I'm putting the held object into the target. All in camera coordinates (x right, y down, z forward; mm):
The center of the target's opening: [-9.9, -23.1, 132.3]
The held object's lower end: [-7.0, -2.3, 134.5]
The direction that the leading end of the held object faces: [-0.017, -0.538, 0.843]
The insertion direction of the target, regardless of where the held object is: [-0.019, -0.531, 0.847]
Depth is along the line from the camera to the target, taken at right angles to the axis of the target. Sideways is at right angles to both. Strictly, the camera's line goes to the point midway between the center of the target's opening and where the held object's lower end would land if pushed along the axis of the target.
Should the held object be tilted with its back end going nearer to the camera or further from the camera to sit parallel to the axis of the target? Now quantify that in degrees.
0.4 degrees nearer

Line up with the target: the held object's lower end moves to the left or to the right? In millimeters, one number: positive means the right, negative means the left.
-4.7

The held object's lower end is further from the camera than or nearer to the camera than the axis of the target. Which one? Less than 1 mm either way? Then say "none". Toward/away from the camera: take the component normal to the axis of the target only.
Further
